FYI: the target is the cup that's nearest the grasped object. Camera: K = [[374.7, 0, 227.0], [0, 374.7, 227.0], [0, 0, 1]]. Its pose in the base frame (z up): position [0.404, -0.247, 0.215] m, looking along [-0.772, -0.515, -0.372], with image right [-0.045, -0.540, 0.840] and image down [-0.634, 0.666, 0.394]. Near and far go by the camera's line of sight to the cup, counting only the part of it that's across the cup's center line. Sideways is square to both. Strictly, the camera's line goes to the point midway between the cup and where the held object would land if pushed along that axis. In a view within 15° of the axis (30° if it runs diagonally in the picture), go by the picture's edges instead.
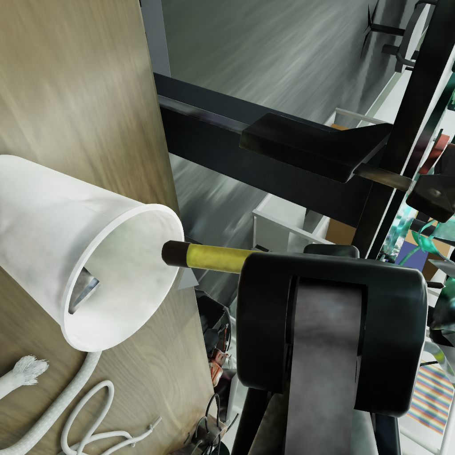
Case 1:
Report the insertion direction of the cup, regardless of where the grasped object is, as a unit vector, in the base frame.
[0.00, 0.00, -1.00]

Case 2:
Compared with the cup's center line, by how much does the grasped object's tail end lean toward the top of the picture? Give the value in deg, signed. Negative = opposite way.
+18

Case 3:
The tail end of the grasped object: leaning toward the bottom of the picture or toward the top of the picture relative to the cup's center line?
up

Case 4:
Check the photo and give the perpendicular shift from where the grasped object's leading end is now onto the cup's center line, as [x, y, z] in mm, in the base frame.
[-23.7, 11.7, 0.0]

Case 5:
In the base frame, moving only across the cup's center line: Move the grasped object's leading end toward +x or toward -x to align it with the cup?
-x

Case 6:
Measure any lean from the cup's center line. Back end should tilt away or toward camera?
toward

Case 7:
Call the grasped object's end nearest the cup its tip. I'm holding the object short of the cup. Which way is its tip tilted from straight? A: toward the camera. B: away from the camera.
A

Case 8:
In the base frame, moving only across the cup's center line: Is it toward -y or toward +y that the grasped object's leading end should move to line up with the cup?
+y

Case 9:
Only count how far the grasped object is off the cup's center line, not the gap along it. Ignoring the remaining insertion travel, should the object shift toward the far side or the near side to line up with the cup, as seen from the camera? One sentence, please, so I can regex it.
It should shift toward the far side.

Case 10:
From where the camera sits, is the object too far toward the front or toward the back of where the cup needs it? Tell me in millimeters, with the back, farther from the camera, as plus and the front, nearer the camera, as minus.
-17.7 mm

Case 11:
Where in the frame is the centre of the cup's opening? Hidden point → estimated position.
[133, 280]

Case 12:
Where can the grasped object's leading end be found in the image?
[164, 252]

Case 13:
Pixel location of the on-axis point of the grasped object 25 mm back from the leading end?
[213, 260]

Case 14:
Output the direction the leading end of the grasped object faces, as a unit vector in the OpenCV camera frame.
[-0.96, -0.12, 0.25]

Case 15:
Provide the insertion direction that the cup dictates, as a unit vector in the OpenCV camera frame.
[-0.84, -0.39, 0.37]

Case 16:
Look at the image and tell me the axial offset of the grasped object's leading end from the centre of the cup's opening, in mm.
17.6

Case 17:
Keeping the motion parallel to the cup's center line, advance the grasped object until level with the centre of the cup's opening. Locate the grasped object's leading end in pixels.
[137, 238]
